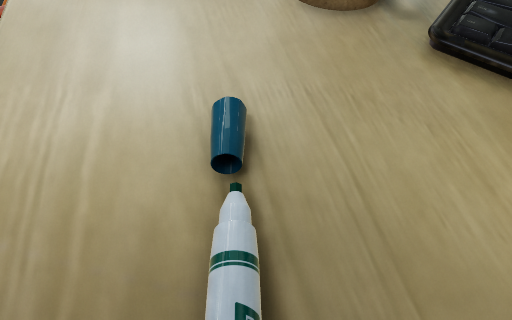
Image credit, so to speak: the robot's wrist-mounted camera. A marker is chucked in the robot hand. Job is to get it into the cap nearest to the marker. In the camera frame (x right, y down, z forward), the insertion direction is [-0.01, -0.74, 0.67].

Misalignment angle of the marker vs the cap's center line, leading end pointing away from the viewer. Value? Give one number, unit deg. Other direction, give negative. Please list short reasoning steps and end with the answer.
If it were straight, the marker would be seen about 51° from end-on
It's seen about 50° from end-on
Its back end leans 51 - 50 = 1° toward the viewer, so its leading end points away from the viewer
Answer: 1

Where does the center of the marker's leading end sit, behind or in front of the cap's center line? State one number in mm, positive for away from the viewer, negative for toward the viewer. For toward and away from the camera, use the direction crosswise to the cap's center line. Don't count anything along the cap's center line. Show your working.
Leading end at (234,182), cap at (226,164)
Gap along the axis ≈ 10.3 mm
Pushed straight in, it lands at (235,164)
Its miss has a component of 0.5 px toward the viewer
Scale that way ≈ 1.53 px/mm
Offset = 0.5 / 1.53 = 0.3 mm
Answer: -0.3

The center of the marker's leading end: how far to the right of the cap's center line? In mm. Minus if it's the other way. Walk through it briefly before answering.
Leading end at (234,182), cap at (226,164)
Gap along the axis ≈ 10.3 mm
Pushed straight in, it lands at (235,164)
Its miss has a component of 8.7 px to the right
Scale that way ≈ 2.32 px/mm
Offset = 8.7 / 2.32 = 3.8 mm
Answer: 3.8
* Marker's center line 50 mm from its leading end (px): (232,299)
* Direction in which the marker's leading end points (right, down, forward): [-0.02, -0.72, 0.69]
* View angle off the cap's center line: 49°
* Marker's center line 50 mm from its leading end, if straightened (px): (231,301)
